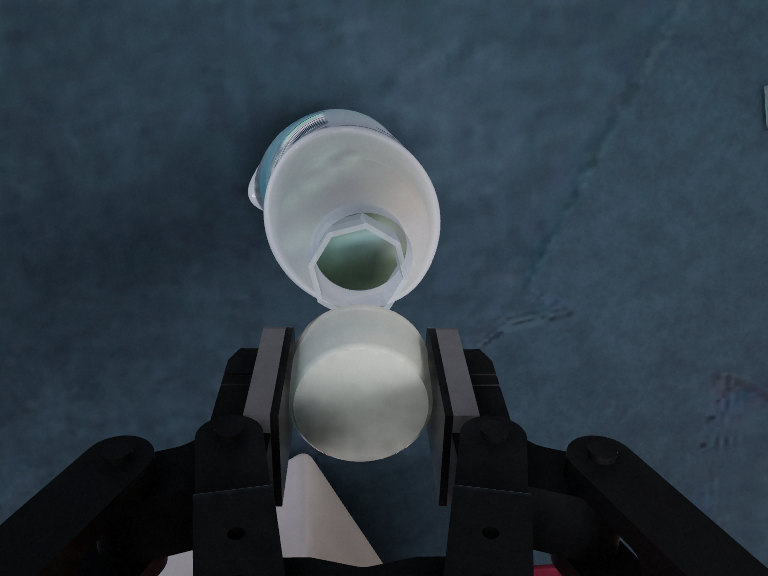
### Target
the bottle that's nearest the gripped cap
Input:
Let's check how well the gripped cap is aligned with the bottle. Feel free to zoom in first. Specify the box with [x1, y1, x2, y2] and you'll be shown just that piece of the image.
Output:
[230, 190, 530, 490]
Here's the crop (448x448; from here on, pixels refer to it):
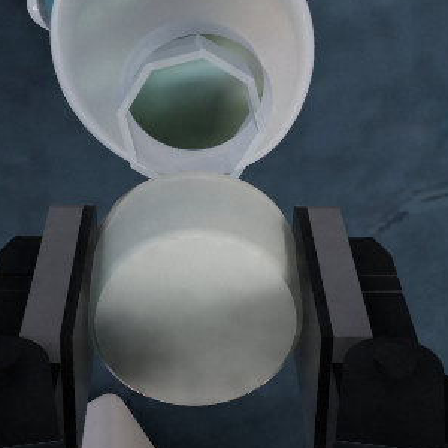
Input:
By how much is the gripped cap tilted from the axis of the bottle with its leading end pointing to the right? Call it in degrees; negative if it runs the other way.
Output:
5.1
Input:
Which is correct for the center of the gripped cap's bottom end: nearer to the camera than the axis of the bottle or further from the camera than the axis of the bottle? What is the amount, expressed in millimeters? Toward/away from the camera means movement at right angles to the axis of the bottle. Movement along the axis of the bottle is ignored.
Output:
14.0 mm further
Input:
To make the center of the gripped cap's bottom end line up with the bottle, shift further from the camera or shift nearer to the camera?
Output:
Nearer
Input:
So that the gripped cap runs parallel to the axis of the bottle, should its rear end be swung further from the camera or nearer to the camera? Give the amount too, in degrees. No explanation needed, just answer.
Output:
9.1° nearer
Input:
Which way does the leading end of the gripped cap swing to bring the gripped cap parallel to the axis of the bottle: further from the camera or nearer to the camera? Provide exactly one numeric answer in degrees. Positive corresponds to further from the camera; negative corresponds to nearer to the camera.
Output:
9.1
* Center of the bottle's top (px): (192,123)
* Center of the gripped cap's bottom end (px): (194,261)
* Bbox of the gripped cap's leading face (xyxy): [91, 170, 296, 344]
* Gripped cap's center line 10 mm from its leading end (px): (195,297)
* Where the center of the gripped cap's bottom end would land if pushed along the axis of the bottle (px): (183,204)
